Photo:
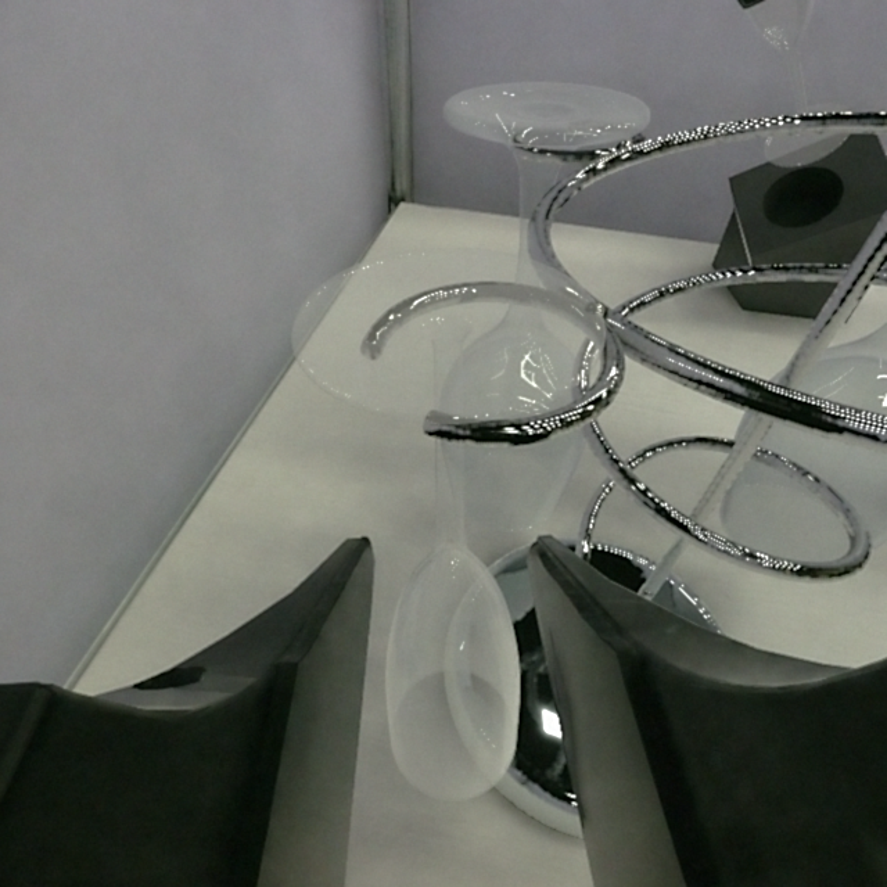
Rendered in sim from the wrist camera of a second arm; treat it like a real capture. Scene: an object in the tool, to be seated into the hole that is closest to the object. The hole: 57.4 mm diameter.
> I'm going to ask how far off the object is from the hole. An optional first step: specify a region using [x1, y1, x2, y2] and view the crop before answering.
[507, 0, 887, 380]
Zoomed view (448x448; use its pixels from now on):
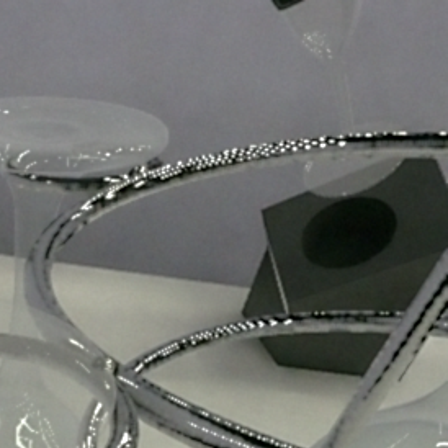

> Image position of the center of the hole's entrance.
(347, 232)

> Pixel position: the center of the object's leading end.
(353, 160)

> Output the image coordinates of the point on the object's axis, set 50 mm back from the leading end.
(341, 95)

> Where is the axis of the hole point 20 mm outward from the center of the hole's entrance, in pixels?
(346, 213)

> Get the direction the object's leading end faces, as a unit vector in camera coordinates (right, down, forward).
[0.60, 0.38, 0.71]

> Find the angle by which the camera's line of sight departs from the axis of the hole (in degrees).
38°

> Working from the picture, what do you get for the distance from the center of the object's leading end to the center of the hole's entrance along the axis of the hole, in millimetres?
54.5 mm

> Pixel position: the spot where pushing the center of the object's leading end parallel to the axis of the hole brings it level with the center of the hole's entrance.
(355, 216)

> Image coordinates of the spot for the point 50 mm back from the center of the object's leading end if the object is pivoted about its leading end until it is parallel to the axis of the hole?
(351, 97)

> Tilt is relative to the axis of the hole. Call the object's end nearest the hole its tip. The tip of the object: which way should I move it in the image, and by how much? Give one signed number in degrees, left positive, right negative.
6°

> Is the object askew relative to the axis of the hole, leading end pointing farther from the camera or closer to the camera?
closer

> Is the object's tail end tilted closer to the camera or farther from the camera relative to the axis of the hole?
farther

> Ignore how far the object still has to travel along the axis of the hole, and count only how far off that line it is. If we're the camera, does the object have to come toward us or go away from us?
toward us

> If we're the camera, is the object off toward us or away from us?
away from us

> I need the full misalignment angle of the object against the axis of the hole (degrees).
7°
